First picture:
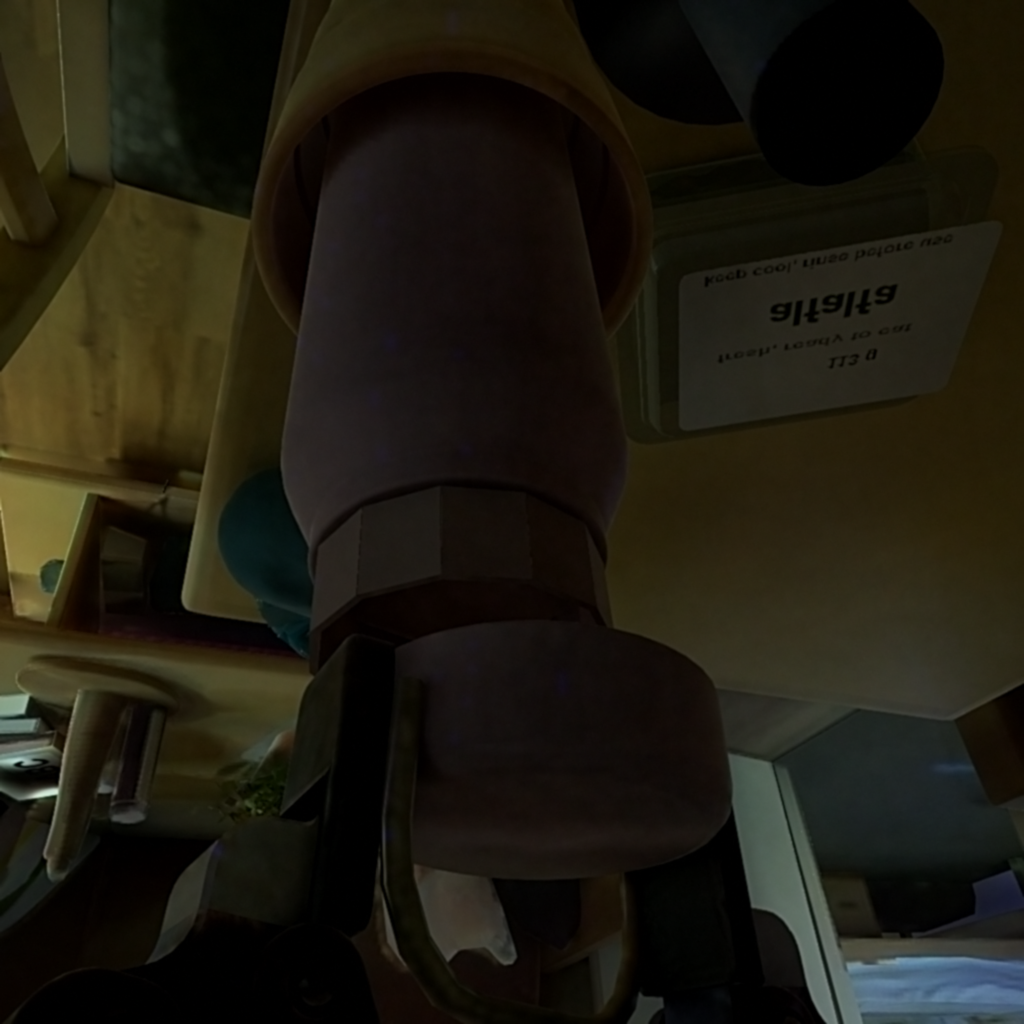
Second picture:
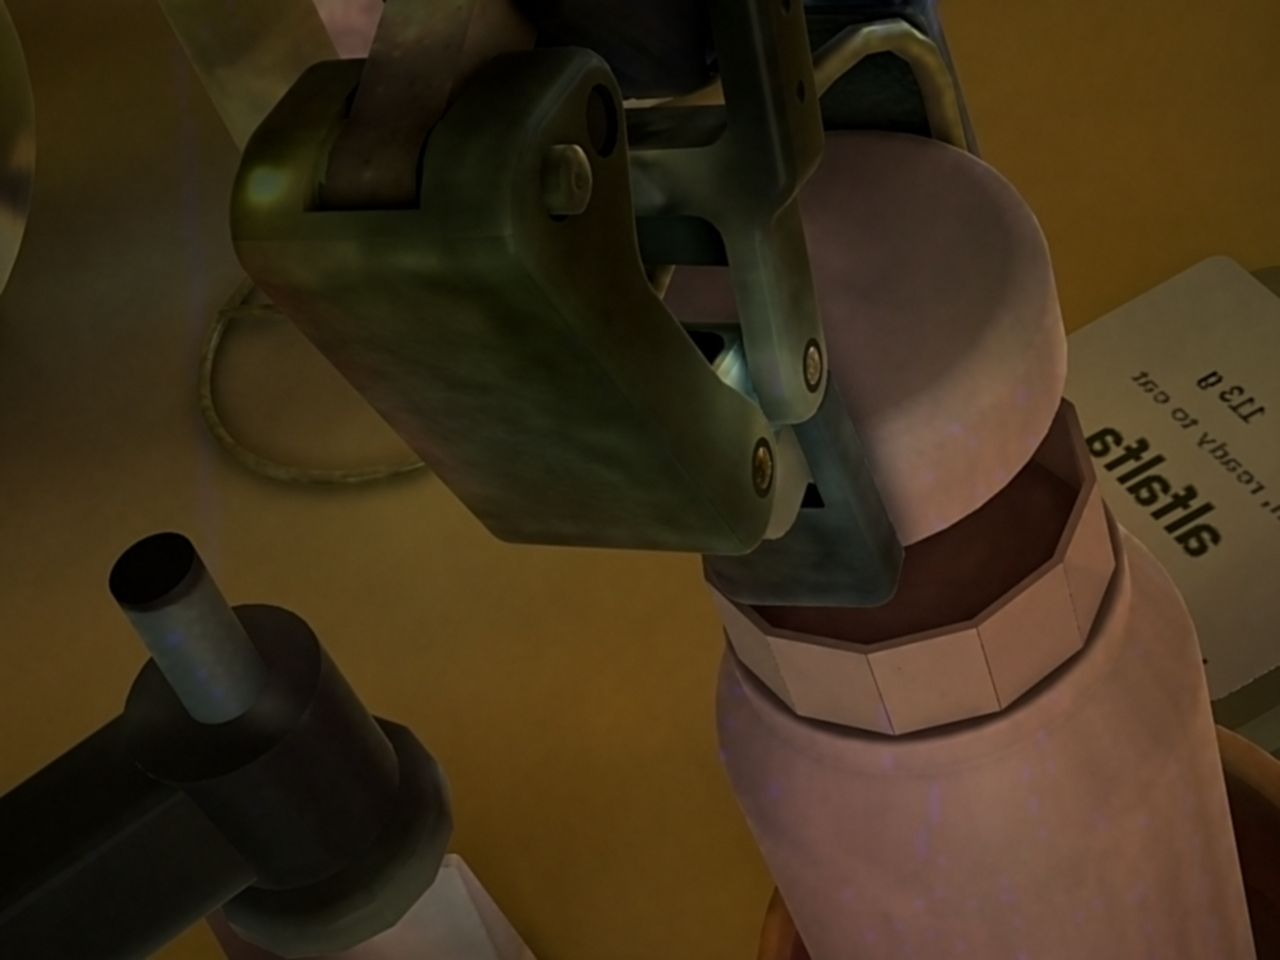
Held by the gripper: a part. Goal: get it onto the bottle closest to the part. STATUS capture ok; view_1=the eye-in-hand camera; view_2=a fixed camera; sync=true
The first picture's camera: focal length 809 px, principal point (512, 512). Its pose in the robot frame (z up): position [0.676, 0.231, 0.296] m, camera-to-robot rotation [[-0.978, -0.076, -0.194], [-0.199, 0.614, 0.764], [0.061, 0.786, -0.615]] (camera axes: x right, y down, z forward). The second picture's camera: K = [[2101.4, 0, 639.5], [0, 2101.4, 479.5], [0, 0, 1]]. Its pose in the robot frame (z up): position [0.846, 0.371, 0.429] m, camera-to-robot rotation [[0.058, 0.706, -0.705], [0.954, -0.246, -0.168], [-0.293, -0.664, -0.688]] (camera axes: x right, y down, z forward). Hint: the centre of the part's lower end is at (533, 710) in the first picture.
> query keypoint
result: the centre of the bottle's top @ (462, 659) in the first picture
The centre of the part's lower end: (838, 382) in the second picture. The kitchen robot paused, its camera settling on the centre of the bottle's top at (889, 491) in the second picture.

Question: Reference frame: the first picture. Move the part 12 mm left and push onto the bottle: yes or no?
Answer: No. Tilt the part's tail end 4 deg right, pivoting on its leading end. Then make that move, and slide it straight on.
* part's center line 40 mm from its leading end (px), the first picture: (535, 989)
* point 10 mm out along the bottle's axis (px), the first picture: (463, 713)
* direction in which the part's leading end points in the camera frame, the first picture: [0.01, -0.78, 0.62]
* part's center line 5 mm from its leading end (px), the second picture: (830, 357)
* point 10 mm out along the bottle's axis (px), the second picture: (872, 439)
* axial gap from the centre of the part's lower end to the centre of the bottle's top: 11 mm
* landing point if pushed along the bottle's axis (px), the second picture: (856, 437)
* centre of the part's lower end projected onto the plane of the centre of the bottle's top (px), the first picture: (529, 653)
